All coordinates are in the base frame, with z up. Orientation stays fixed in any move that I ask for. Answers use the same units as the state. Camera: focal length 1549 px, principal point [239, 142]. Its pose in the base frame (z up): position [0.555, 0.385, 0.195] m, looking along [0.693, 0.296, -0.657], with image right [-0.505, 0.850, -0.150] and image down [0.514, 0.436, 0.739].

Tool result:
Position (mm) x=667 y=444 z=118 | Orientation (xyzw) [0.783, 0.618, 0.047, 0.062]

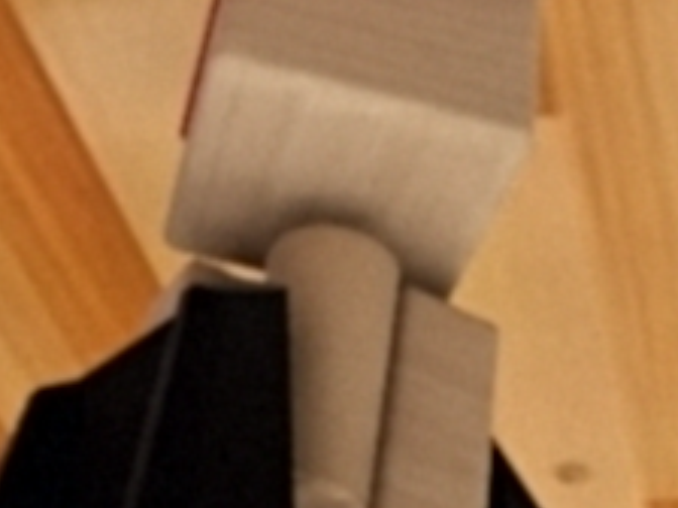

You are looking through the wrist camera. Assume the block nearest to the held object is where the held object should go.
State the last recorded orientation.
[0.783, 0.618, 0.047, 0.062]
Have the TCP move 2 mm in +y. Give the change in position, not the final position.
x=0 y=2 z=0
